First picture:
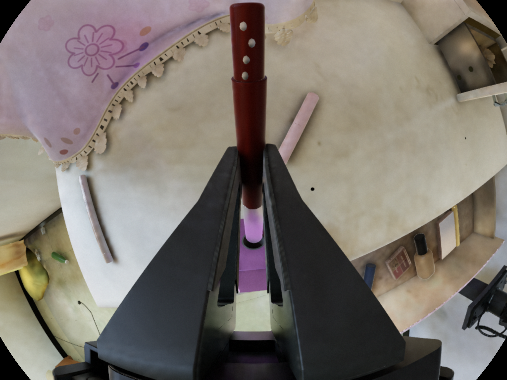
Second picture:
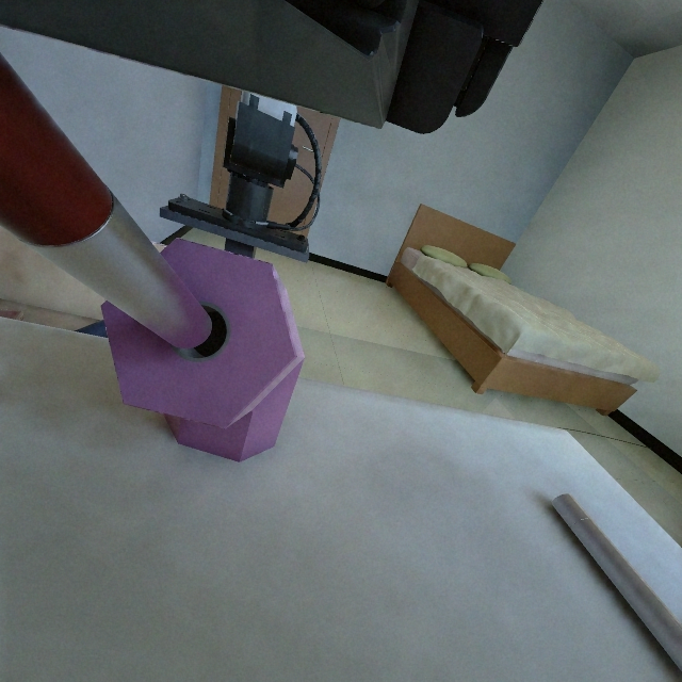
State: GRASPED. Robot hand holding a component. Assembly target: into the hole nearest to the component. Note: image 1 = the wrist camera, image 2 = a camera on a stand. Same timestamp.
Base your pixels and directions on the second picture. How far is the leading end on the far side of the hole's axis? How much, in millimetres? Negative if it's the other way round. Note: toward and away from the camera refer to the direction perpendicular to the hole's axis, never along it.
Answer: 0.4
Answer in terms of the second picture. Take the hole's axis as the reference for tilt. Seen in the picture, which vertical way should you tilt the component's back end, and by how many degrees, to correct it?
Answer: Down, 15°
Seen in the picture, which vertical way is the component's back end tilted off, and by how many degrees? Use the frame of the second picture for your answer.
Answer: Up, 15°
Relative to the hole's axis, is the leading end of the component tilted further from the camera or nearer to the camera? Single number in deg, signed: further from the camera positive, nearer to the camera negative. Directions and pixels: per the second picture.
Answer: 1
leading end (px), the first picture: (254, 235)
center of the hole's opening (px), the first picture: (253, 240)
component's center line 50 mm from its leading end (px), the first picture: (252, 189)
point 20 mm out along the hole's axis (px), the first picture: (252, 220)
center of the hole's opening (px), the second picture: (199, 331)
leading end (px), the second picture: (189, 328)
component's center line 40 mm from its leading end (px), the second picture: (68, 215)
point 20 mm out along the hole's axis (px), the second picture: (156, 321)
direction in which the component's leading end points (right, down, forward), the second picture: [-0.13, 0.31, 0.94]
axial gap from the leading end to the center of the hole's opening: 5.1 mm
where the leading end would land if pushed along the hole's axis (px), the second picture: (198, 330)
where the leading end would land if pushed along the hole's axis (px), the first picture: (254, 240)
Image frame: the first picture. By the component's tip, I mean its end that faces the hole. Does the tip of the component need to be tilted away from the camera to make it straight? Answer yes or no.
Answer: no
